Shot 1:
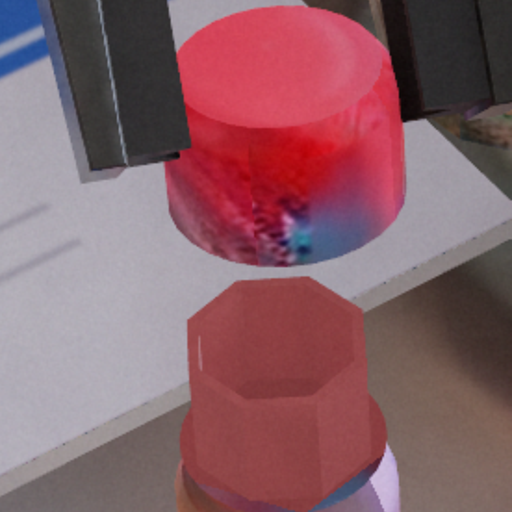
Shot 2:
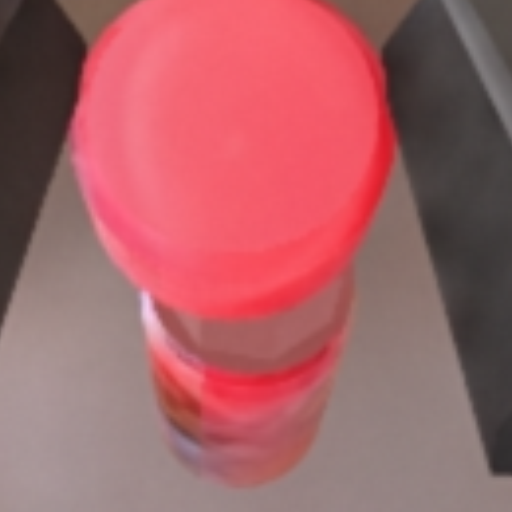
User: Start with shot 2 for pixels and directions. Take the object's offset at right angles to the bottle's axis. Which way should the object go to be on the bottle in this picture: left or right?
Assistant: right
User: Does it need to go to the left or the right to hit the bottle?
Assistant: right
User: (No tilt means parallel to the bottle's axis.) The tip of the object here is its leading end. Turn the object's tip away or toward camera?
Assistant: toward
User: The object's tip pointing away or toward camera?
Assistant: away
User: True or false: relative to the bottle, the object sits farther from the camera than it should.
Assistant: False
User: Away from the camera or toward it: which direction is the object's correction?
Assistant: Away from the camera.
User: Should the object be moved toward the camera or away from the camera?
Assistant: away from the camera
